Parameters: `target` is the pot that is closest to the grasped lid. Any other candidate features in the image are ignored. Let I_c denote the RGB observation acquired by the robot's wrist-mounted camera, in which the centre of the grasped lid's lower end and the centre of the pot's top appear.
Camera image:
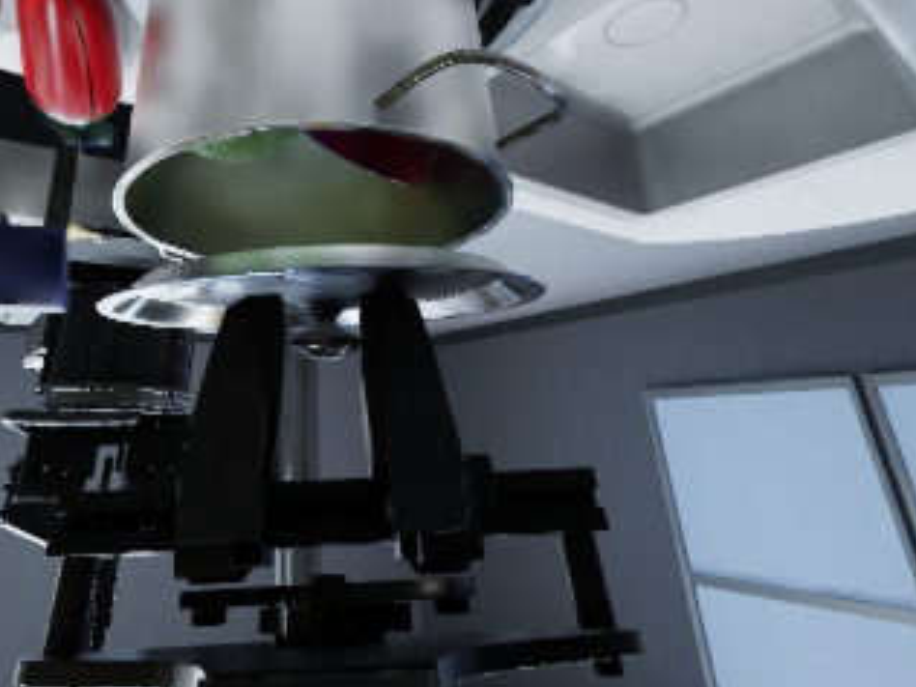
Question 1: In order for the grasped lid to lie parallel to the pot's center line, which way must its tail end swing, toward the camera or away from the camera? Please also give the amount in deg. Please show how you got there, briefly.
If it were straight, the grasped lid would be seen about 76° from end-on
It's seen about 81° from end-on
Its tail end leans 81 - 76 = 5° away from the camera, so its leading end points toward the camera
Final answer: Toward, 5°
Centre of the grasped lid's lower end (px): (324, 285)
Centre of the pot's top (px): (317, 221)
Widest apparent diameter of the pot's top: 402 px
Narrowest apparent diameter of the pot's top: 145 px
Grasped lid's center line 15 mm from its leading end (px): (326, 351)
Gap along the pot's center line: 15.8 mm
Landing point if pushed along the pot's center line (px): (323, 222)
